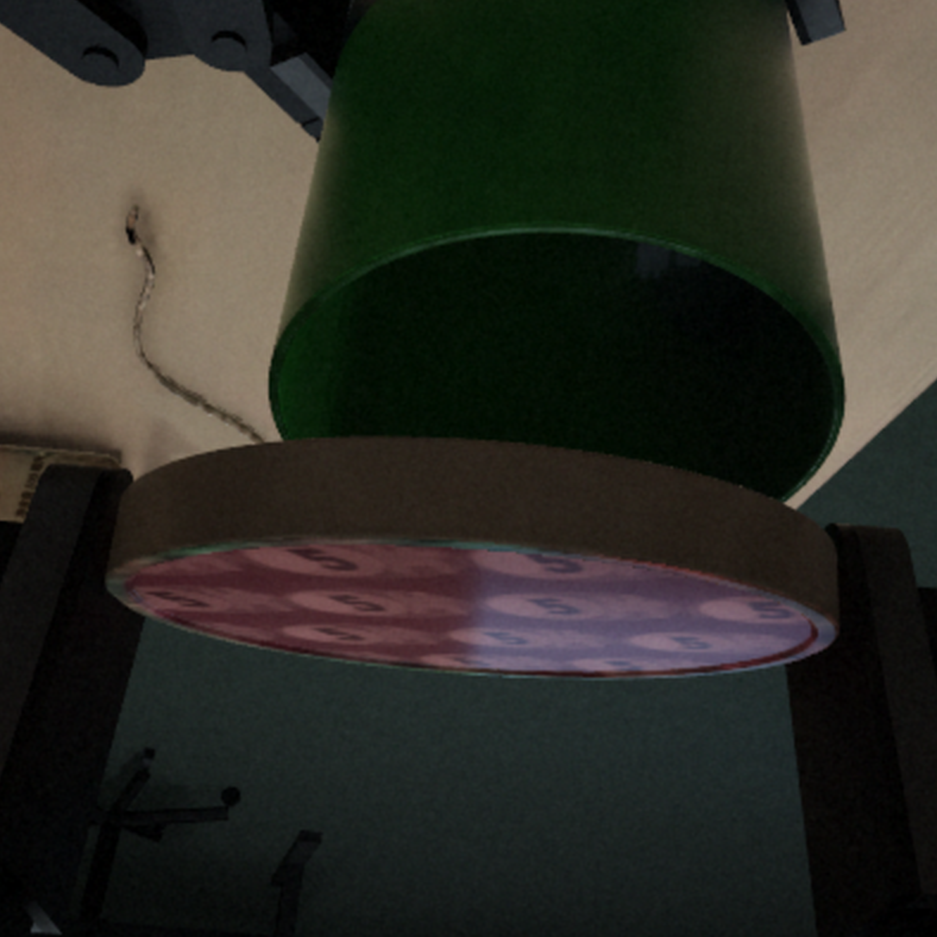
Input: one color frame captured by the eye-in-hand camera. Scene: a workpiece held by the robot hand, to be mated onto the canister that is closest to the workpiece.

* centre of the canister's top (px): [556, 431]
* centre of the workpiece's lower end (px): [484, 550]
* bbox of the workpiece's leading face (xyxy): [122, 434, 833, 617]
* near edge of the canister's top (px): [573, 228]
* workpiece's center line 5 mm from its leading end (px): [480, 598]
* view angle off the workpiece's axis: 76.5°
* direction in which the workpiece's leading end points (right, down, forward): [0.05, -0.93, 0.36]
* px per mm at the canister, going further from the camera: 4.8
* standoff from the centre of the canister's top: 19.1 mm
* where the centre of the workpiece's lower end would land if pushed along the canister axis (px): [493, 400]

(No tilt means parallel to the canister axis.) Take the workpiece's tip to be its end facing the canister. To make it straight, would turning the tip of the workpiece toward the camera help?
No

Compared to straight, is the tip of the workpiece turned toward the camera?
Yes

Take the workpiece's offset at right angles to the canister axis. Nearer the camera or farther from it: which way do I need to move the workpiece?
Farther from it.

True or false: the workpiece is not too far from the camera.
True
